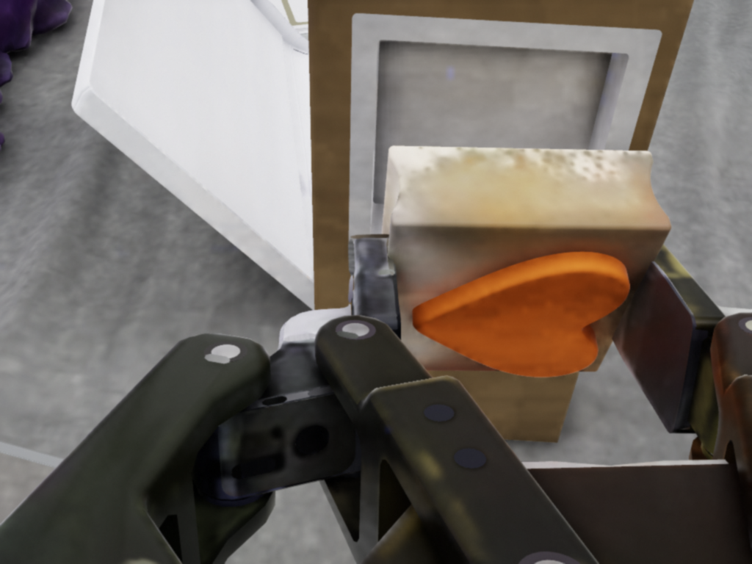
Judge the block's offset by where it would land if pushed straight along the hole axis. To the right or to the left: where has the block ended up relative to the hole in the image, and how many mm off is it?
To the right, 1.1 mm
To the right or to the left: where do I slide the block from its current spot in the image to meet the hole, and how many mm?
To the left, 1.1 mm
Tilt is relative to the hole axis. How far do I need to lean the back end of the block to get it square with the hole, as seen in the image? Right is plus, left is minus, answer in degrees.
-2.2°
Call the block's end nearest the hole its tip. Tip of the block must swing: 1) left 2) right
2
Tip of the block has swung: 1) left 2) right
1
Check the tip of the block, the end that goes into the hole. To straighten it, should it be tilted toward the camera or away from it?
Away from it
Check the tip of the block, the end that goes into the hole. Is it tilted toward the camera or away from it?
Toward the camera
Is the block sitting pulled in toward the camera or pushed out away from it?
Pulled in toward the camera, 0.7 mm.
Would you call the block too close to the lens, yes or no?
Yes
